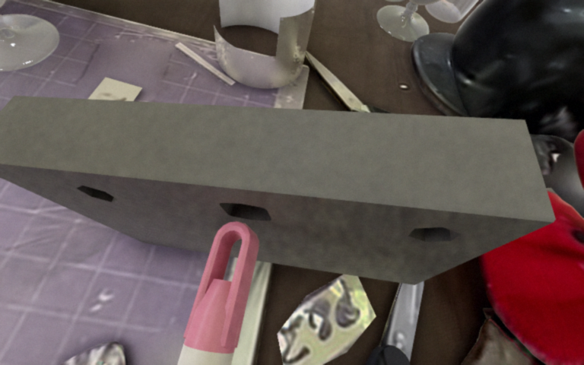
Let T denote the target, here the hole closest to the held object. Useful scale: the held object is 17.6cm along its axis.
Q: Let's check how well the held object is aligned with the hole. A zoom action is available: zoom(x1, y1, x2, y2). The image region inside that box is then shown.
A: zoom(140, 185, 320, 365)
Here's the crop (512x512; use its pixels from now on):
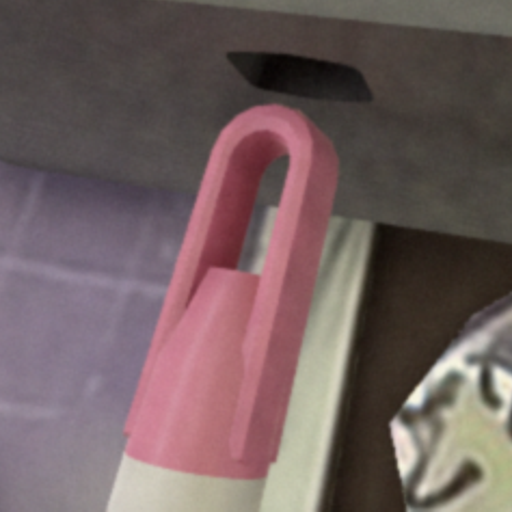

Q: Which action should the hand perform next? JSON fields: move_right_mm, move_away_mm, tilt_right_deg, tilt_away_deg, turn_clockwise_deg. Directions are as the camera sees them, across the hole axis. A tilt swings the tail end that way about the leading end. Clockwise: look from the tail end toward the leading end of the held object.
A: {"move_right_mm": 0.2, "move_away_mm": -2.8, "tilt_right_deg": 0, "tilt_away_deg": 0, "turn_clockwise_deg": 0}

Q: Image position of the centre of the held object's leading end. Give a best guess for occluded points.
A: (290, 113)

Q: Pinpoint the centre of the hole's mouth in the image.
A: (301, 78)

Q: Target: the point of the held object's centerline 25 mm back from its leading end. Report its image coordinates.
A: (223, 364)

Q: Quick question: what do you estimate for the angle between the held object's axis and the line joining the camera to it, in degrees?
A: 74 deg

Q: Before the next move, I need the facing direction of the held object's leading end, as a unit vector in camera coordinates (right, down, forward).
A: [0.17, -0.88, 0.45]

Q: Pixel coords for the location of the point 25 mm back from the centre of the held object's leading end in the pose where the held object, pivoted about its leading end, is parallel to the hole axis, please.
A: (223, 364)

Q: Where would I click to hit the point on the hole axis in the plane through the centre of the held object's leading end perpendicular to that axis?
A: (294, 106)

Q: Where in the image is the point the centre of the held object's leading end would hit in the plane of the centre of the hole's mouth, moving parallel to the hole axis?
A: (297, 85)
